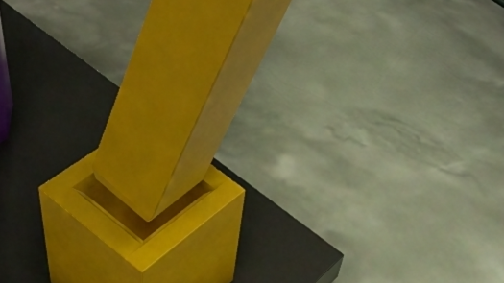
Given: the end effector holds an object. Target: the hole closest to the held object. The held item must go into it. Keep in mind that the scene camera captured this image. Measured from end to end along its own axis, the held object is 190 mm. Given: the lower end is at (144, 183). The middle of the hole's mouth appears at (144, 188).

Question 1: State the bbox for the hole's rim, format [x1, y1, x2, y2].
[75, 139, 211, 241]
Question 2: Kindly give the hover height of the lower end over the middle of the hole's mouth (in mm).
4.0 mm
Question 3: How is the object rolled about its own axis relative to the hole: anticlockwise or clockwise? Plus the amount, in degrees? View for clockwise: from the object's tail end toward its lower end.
anticlockwise, 5°
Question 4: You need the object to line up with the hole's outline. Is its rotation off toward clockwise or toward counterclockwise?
It's off toward counterclockwise.
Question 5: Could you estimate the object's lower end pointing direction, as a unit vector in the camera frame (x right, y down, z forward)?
[-0.43, 0.63, 0.65]
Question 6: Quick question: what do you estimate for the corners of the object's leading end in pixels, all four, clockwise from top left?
(90, 178), (140, 144), (194, 189), (147, 226)
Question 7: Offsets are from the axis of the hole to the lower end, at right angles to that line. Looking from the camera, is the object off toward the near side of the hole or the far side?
Near side
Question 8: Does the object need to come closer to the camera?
No.
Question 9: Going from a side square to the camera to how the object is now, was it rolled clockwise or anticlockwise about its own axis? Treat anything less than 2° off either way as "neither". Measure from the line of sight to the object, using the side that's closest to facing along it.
clockwise
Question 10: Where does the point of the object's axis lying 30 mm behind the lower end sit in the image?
(194, 65)
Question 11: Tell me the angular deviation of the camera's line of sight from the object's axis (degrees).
41°
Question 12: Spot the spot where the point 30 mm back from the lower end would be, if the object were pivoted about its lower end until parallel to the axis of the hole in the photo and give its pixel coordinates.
(144, 58)
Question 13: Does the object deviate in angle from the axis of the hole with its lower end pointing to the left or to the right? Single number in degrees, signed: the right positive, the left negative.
-15
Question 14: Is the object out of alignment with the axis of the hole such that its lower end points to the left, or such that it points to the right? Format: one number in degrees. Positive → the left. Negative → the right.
15
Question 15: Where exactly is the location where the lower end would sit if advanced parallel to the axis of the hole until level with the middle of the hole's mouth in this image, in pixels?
(143, 197)
